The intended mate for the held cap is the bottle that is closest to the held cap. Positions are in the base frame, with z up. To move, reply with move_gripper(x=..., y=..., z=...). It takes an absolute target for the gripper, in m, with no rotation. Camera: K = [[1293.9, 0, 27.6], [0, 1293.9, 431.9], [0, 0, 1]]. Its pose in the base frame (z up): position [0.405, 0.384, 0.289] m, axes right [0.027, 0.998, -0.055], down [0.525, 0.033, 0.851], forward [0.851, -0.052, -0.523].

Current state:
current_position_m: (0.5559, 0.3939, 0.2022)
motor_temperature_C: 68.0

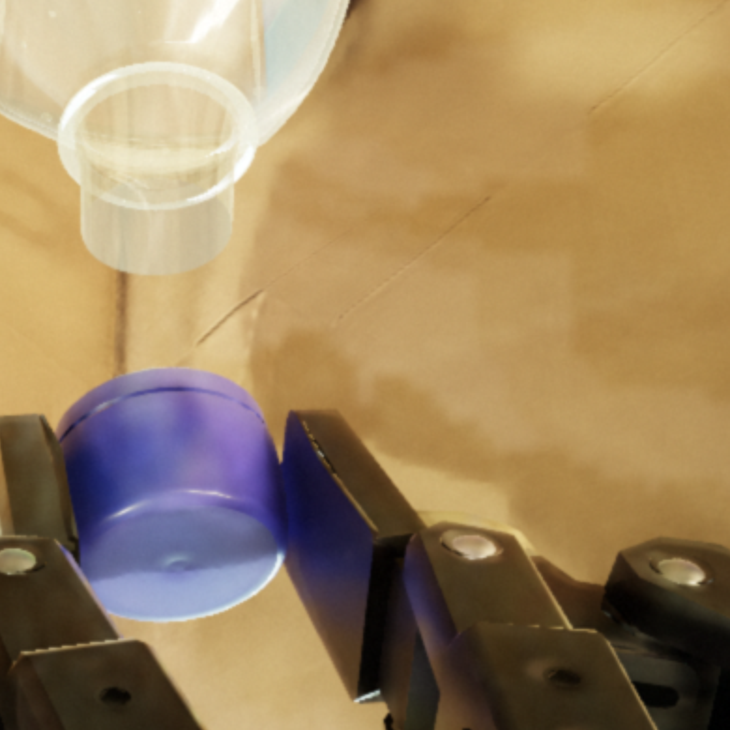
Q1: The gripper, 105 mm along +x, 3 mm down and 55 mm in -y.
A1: move_gripper(x=0.6609, y=0.3389, z=0.1992)
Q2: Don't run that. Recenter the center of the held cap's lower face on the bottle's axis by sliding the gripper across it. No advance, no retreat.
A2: move_gripper(x=0.5552, y=0.3936, z=0.2022)
